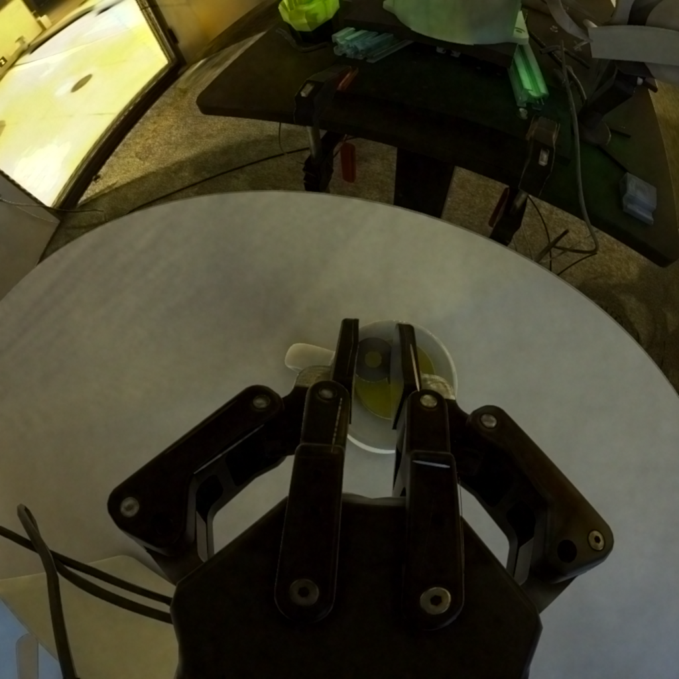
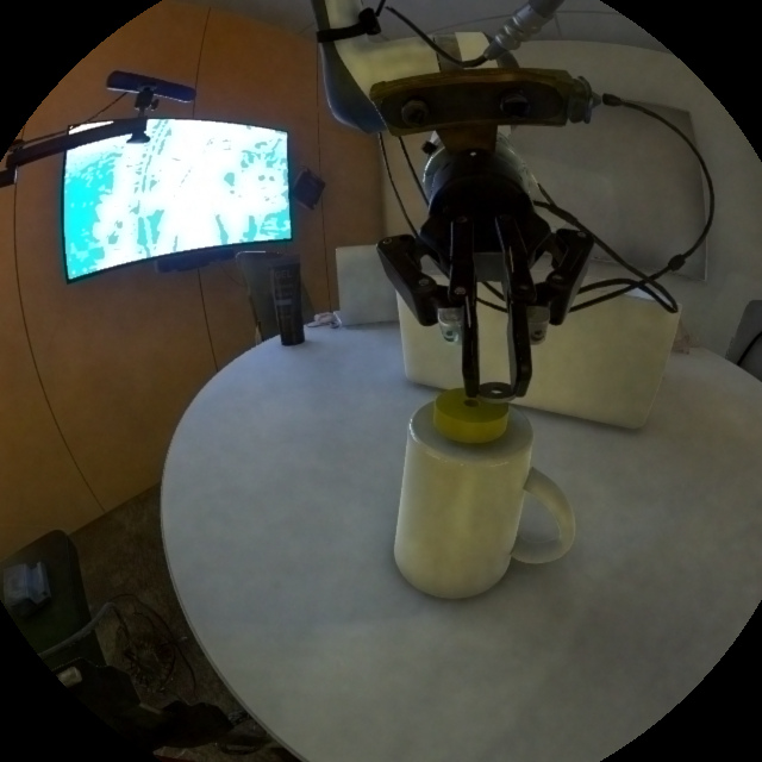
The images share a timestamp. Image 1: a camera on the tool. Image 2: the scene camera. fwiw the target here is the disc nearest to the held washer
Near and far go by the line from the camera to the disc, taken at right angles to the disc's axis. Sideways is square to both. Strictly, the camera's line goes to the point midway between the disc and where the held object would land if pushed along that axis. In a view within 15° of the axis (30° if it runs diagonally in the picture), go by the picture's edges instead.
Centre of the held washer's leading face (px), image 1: x=372, y=360
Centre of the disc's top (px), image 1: x=395, y=378
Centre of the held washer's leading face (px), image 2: x=495, y=394
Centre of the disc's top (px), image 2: x=472, y=402
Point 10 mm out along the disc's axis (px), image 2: x=473, y=383
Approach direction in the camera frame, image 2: [0.05, 0.92, 0.40]
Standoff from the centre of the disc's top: 8.3 mm
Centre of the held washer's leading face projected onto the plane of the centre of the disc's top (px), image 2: x=493, y=410
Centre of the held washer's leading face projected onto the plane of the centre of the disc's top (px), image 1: x=373, y=363

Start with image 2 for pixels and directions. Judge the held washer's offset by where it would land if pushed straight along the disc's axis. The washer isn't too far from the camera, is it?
No, it isn't.

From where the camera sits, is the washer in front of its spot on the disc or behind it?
in front

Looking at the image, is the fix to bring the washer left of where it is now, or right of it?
The fix is to bring it left.

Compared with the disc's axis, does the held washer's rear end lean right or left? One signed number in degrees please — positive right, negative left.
-5

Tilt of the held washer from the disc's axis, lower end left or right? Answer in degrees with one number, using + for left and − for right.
-5

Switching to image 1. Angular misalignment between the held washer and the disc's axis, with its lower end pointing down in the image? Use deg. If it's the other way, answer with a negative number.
-2

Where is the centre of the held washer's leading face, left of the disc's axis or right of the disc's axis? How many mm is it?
9.8 mm left

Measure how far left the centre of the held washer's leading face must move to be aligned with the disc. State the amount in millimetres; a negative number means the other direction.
-9.8
